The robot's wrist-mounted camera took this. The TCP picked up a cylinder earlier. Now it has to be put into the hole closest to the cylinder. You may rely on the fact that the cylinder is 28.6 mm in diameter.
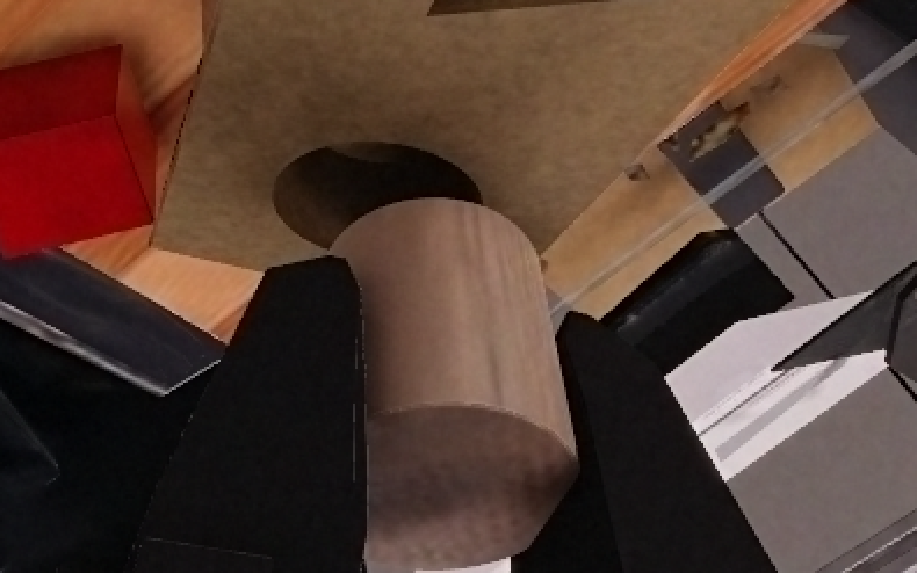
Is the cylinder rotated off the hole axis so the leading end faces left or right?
left
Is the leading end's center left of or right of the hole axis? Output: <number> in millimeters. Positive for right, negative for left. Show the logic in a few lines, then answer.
Leading end at [430, 280], hole at [377, 206]
Gap along the axis ≈ 11.3 mm
Pushed straight in, it lands at [433, 207]
Its miss has a component of 56.0 px right
Scale that way ≈ 7.17 px/mm
Offset = 56.0 / 7.17 = 7.8 mm
So: +7.8
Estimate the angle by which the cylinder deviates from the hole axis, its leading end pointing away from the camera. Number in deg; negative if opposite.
+16
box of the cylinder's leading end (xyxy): [321, 195, 540, 354]
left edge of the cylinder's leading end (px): [321, 277]
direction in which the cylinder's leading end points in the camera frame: [-0.02, -0.53, 0.85]
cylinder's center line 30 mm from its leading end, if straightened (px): [421, 531]
